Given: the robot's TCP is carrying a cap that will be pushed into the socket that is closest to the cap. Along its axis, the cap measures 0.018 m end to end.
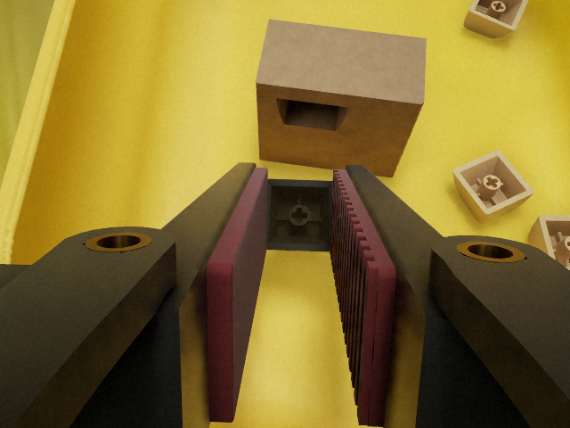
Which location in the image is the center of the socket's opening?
[311, 115]

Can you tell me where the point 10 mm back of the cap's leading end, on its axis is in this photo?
[298, 221]

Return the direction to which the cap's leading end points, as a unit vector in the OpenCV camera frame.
[0.03, -0.97, 0.24]

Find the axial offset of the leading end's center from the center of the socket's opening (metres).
0.0219

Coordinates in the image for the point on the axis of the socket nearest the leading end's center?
[300, 184]

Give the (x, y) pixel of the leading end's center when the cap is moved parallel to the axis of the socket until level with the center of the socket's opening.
[310, 115]

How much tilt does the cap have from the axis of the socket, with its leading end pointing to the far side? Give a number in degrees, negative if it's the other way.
-12

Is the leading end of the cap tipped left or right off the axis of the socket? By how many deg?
7 degrees left
